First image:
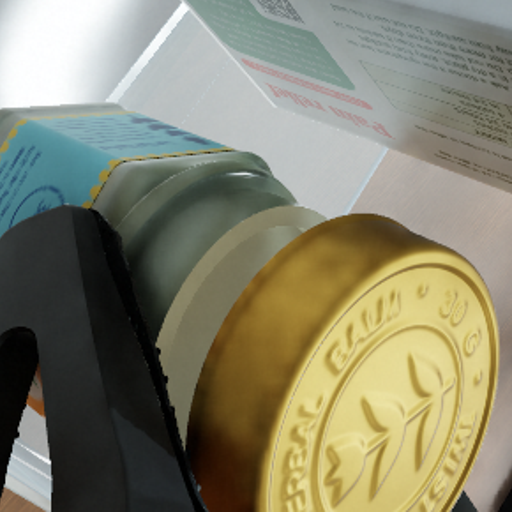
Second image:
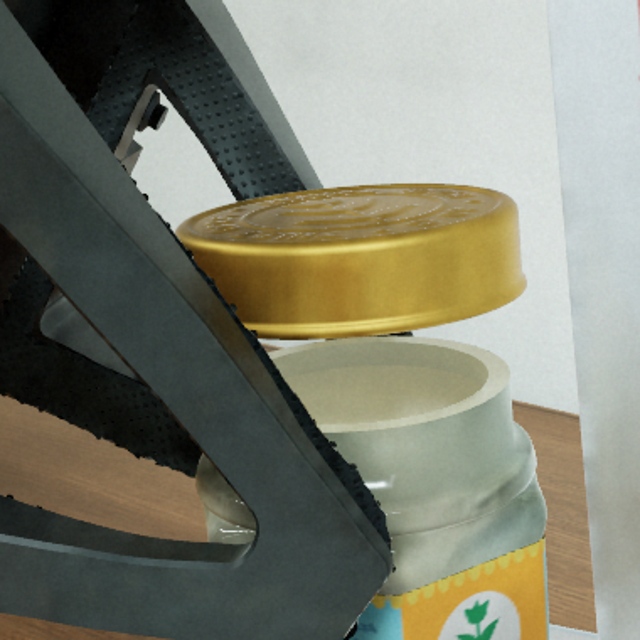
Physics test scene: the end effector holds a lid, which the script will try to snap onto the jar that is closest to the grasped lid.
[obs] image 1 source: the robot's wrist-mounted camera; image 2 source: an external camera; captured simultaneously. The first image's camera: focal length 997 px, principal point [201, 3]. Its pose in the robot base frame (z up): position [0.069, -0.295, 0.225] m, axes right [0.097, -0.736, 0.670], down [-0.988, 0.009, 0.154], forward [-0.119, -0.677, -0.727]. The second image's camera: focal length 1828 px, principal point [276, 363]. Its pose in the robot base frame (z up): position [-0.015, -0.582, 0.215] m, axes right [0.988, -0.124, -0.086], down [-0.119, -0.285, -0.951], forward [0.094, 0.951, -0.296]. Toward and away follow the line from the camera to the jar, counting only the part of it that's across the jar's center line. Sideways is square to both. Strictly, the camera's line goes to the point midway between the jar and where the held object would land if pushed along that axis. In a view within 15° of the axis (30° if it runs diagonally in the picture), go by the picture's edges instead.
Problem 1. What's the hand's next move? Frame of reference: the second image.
Swing the lid's back end 3° towards the camera, pivoting on its leading end. Then push it straight on.
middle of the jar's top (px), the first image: [260, 348]
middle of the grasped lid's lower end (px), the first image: [322, 384]
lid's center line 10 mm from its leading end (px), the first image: [391, 426]
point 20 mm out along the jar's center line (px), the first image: [395, 425]
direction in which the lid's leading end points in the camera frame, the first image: [-0.63, -0.15, 0.76]
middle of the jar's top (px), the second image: [358, 380]
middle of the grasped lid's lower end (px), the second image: [351, 299]
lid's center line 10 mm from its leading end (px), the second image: [344, 213]
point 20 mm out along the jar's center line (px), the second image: [345, 213]
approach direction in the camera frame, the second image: [0.09, 0.95, 0.30]
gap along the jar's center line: 9.8 mm
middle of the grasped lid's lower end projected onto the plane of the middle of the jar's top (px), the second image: [357, 380]
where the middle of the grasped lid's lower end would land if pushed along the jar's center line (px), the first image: [260, 349]
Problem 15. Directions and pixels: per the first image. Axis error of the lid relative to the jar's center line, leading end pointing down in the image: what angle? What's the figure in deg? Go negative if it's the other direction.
-1
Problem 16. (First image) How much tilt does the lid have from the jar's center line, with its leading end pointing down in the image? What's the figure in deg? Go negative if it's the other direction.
-1
